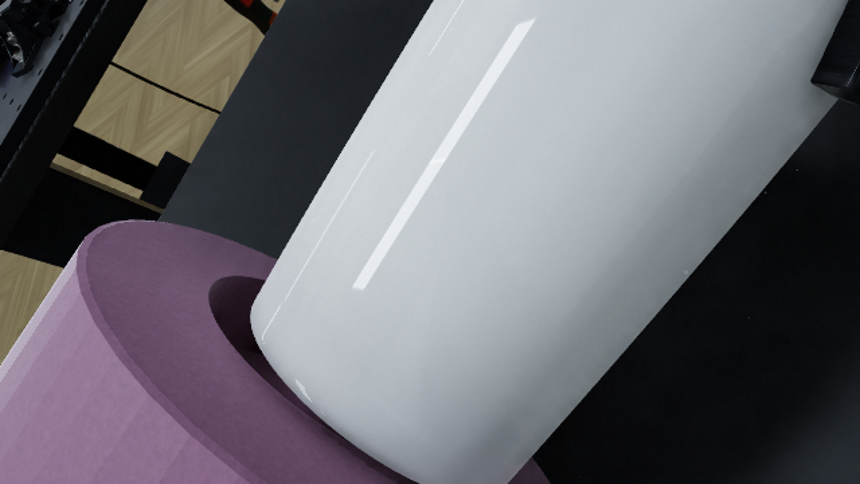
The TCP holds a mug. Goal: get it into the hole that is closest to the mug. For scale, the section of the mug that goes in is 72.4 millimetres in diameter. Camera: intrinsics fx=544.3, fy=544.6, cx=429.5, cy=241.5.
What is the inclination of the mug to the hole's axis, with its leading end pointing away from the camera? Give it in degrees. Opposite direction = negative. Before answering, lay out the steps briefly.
If it were straight, the mug would be seen about 73° from end-on
It's seen about 73° from end-on
Its back end leans 73 - 73 = 0°
=> 0

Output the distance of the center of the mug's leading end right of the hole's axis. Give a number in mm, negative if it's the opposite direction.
+7.8

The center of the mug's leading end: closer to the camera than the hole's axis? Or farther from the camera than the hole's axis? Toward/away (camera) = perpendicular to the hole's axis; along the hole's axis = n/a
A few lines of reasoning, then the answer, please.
Leading end at [378, 388], hole at [354, 365]
Gap along the axis ≈ 1.6 mm
Pushed straight in, it lands at [375, 394]
Its miss has a component of 11.3 px closer to the camera
Scale that way ≈ 1.31 px/mm
Offset = 11.3 / 1.31 = 8.6 mm
=> Closer

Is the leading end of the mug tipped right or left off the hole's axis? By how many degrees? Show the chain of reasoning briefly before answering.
Leading end at [378, 388]
50 mm back along its center line: [506, 211]
If it were straight, that would be at [503, 209]
The difference has a component of 3.8 px right
At about 4.42 px/mm, that's 3.8 / 4.42 = 0.9 mm
Its back end leans asin(0.9 / 50) = 1° that way, so its leading end points left
=> 1° left
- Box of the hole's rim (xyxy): [209, 275, 484, 481]
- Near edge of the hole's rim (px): [311, 417]
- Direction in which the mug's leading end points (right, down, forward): [-0.58, 0.81, 0.04]
